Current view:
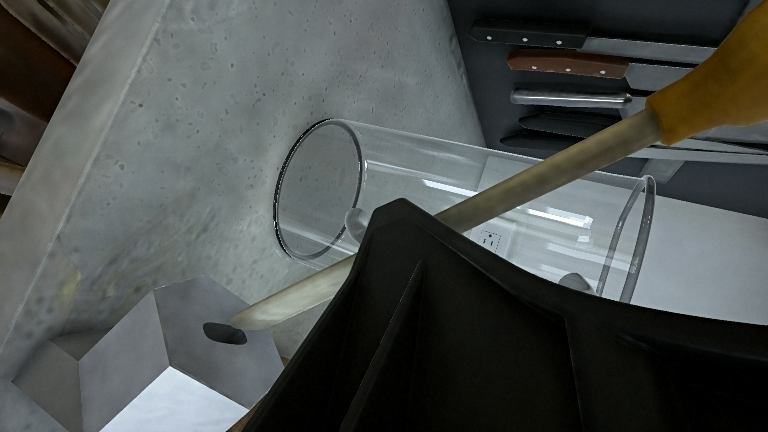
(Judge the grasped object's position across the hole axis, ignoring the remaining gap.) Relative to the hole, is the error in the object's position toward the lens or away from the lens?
Away from the lens

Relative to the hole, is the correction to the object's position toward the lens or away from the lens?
Toward the lens

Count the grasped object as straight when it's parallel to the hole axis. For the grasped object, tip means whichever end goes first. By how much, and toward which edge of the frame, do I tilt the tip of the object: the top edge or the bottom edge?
11° toward the bottom edge

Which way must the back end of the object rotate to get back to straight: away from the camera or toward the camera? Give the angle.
Away from the camera, 21°

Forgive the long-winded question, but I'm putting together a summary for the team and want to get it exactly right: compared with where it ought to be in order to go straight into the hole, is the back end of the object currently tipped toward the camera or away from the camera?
Toward

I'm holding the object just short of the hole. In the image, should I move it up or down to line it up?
up
